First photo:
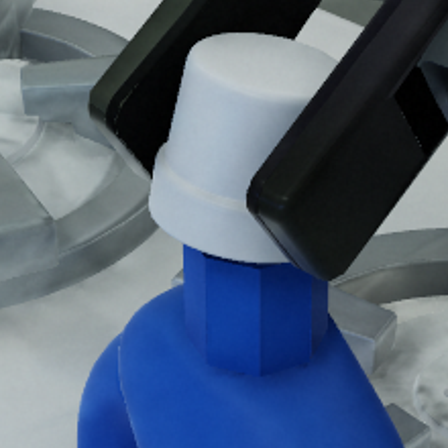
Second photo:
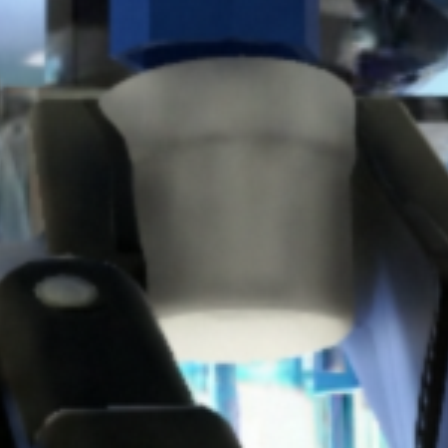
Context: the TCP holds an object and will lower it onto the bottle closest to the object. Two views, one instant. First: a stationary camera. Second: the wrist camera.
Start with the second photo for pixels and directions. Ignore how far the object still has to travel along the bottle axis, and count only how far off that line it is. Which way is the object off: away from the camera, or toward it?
away
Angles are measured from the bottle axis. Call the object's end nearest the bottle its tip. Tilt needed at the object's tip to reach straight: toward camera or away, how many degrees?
Toward, 12.9°
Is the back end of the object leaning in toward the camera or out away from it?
toward
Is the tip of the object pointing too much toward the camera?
No
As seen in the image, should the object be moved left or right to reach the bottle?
Left
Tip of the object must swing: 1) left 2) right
2
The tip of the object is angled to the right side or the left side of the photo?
It is angled to the left side.
